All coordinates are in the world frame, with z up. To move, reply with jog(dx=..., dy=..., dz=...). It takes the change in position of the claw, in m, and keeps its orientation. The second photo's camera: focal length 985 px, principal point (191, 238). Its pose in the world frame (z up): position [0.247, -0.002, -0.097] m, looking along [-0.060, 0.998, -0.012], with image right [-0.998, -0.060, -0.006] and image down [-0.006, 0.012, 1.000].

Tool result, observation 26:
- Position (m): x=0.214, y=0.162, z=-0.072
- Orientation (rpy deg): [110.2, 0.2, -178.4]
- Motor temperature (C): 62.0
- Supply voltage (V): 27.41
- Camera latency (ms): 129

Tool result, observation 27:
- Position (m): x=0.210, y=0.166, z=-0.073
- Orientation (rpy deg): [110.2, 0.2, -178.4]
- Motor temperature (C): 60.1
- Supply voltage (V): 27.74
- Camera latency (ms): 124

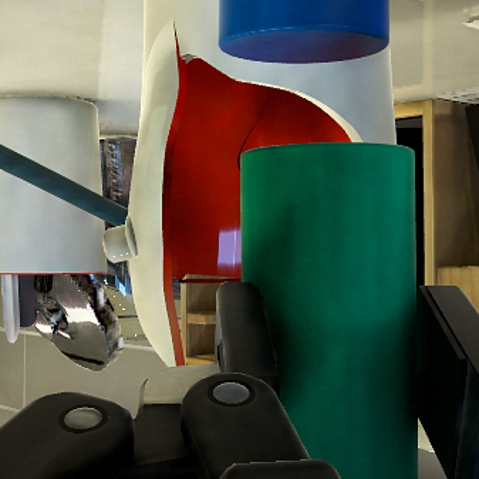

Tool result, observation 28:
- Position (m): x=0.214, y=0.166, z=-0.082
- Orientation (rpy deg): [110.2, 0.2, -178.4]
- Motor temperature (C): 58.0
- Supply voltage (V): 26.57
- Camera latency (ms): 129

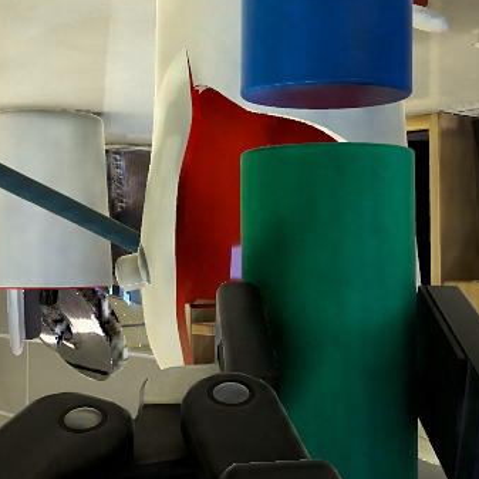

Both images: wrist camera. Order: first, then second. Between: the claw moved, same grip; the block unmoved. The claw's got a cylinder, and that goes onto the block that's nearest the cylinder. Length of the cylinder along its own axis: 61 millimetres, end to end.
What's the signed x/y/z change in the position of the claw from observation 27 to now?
x=0.004, y=0.000, z=-0.009
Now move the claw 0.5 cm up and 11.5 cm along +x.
jog(dx=0.115, dy=0.000, dz=0.005)
